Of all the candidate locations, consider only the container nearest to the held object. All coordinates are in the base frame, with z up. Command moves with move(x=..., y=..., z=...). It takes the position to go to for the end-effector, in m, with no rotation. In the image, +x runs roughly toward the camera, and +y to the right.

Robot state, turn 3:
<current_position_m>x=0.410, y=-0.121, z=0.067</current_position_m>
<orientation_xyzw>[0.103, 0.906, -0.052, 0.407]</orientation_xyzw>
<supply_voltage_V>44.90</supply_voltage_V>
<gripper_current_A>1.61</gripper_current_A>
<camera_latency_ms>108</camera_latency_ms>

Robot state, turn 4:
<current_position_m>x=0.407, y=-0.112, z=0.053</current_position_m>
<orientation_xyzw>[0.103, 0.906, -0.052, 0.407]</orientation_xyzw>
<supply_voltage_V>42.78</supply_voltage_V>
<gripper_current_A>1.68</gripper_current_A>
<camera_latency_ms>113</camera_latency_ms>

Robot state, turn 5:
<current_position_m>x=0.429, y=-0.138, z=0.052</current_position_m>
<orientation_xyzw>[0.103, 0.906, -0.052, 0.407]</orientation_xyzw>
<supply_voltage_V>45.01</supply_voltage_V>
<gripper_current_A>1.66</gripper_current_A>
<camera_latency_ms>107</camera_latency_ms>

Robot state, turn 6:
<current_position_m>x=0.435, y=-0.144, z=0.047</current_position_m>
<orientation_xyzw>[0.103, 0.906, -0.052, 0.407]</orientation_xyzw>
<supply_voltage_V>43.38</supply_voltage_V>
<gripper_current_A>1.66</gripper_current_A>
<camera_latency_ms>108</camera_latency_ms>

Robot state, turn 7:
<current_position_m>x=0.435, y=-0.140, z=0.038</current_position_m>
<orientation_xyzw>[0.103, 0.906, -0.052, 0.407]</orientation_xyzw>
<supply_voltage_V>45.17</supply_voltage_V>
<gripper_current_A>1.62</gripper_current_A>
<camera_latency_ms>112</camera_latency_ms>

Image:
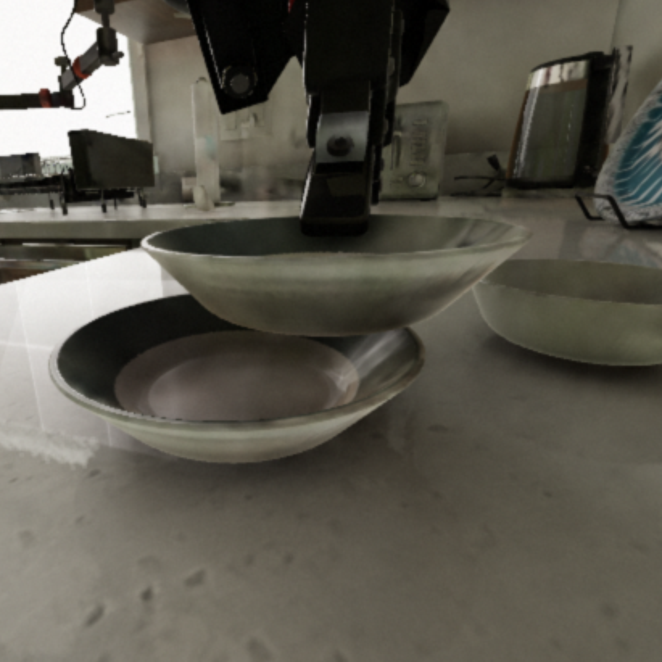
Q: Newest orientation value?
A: [0.103, 0.906, -0.052, 0.407]

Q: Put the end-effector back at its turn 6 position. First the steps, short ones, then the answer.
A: Now at x=0.435, y=-0.140, z=0.038
Move by x=0.000, y=-0.004, z=0.009
x: 0.435 + 0.000 = 0.435
y: -0.140 - 0.004 = -0.144
z: 0.038 + 0.009 = 0.047
So: move(x=0.435, y=-0.144, z=0.047)
